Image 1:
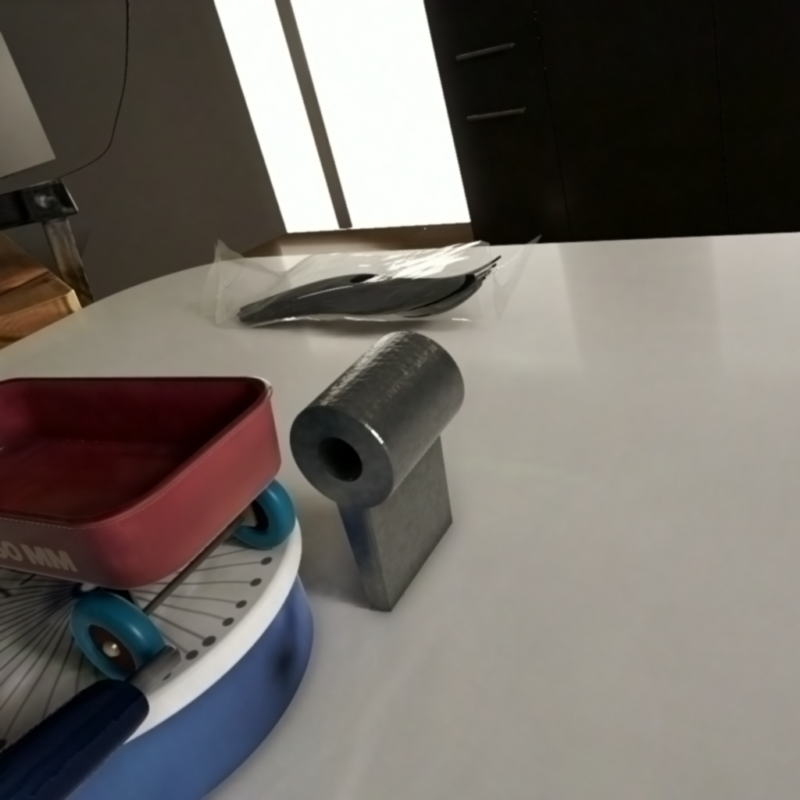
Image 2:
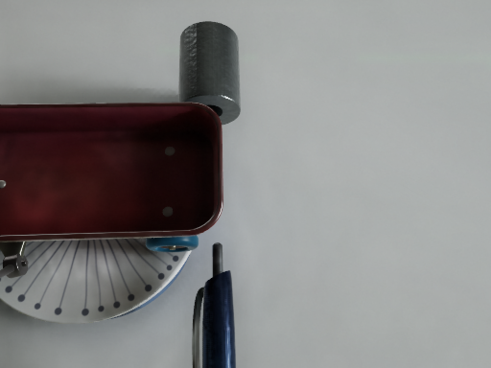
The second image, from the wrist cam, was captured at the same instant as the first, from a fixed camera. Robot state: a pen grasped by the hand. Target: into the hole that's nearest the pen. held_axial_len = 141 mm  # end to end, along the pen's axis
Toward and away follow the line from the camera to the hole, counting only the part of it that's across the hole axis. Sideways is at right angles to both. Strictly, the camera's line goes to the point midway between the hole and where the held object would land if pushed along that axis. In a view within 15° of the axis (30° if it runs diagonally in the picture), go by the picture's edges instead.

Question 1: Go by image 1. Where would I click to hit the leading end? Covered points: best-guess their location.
[176, 651]
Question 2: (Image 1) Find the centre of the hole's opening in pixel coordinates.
[340, 459]
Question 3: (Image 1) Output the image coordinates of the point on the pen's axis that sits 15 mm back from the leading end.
[110, 709]
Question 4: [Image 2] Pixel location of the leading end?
[217, 243]
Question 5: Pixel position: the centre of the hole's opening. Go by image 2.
[209, 111]
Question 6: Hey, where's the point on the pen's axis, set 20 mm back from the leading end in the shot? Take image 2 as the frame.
[218, 294]
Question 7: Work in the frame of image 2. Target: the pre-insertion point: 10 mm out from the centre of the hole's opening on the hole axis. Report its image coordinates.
[209, 131]
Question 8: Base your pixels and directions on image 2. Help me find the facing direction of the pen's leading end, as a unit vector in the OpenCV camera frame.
[-0.05, -0.89, 0.45]
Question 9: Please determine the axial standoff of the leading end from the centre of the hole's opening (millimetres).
59.4
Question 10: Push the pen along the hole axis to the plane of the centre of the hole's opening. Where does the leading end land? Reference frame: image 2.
[216, 112]
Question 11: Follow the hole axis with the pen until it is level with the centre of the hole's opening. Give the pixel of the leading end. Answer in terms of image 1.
[350, 461]
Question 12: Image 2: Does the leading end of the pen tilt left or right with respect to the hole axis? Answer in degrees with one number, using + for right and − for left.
-0.2
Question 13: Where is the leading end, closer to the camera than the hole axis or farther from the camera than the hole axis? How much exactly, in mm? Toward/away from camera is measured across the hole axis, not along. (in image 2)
0.3 mm farther
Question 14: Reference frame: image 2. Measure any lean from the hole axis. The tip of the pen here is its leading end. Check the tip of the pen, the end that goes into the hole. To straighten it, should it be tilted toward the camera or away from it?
Toward the camera
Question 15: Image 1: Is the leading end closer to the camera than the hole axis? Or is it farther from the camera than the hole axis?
closer
